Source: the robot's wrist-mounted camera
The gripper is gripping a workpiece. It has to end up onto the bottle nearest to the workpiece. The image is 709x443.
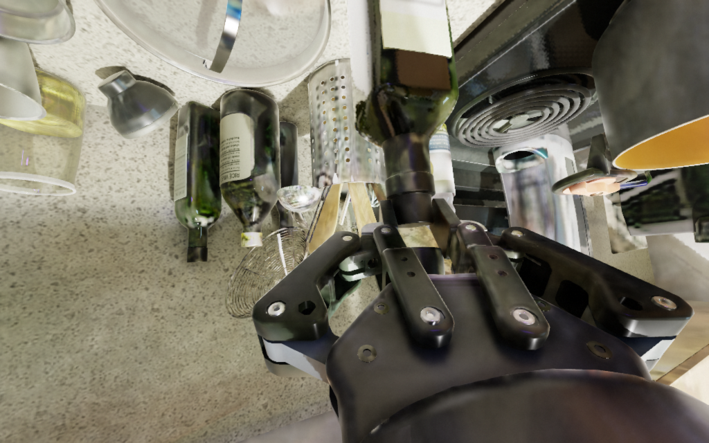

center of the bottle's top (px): [413, 225]
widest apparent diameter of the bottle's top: 41 px
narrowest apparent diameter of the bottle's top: 5 px
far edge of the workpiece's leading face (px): [416, 252]
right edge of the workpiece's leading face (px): [442, 248]
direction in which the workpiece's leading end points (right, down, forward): [-0.01, -0.97, 0.23]
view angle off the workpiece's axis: 83.3 degrees
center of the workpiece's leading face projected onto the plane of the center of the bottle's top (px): [413, 224]

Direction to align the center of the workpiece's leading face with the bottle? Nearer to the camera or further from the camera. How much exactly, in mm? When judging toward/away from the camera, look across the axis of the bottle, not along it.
Can't tell exactly from this view: somewhere between 0 mm and 22 mm further. I'd look again from closer, or from another side.

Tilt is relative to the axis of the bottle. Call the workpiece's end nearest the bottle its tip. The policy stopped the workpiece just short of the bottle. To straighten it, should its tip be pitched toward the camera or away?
Its tip should be pitched toward the camera.
